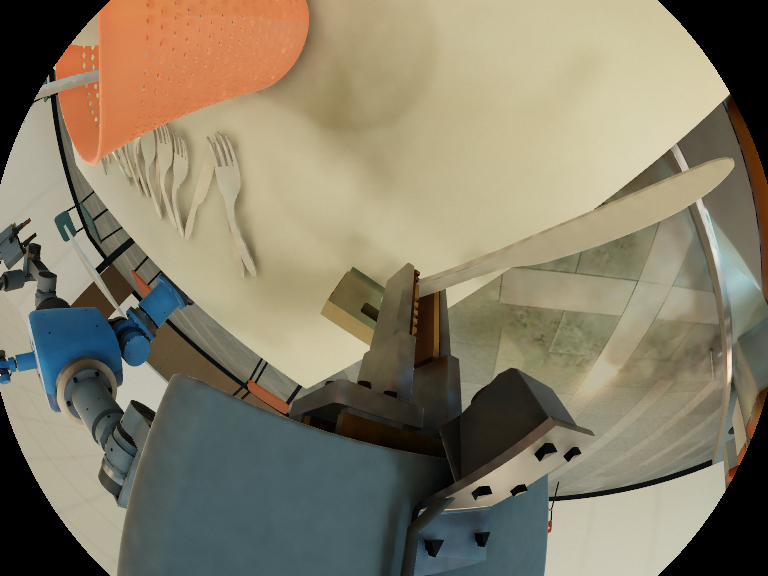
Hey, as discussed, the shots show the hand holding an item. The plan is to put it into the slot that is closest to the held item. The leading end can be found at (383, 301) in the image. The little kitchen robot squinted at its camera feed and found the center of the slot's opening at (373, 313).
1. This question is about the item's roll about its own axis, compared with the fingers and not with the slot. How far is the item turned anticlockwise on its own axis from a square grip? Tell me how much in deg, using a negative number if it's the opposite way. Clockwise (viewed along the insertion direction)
8
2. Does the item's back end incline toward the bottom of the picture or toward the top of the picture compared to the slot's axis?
Down
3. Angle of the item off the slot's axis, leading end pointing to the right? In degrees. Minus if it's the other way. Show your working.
Leading end at (383, 301)
50 mm back along its center line: (443, 280)
If it were straight, that would be at (427, 262)
The difference has a component of 16.8 px to the right
At about 2.16 px/mm, that's 16.8 / 2.16 = 7.8 mm
Its back end leans asin(7.8 / 50) = 9° that way, so its leading end points to the left
Answer: -9
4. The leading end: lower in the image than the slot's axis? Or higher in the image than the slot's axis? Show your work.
Leading end at (383, 301), slot at (373, 313)
Gap along the axis ≈ 9.1 mm
Pushed straight in, it lands at (377, 306)
Its miss has a component of 7.2 px toward the top of the picture
Scale that way ≈ 1.64 px/mm
Offset = 7.2 / 1.64 = 4.4 mm
Answer: Higher
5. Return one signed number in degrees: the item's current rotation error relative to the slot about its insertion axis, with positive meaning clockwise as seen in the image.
-18
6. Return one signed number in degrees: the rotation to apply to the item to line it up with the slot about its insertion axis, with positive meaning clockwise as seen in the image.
18
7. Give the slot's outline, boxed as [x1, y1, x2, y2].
[359, 301, 386, 325]
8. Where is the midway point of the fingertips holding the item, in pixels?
(416, 284)
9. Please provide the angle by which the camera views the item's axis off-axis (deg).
31
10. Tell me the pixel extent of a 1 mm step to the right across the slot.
1.7
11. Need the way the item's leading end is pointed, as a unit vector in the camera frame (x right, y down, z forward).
[-0.49, 0.22, 0.84]
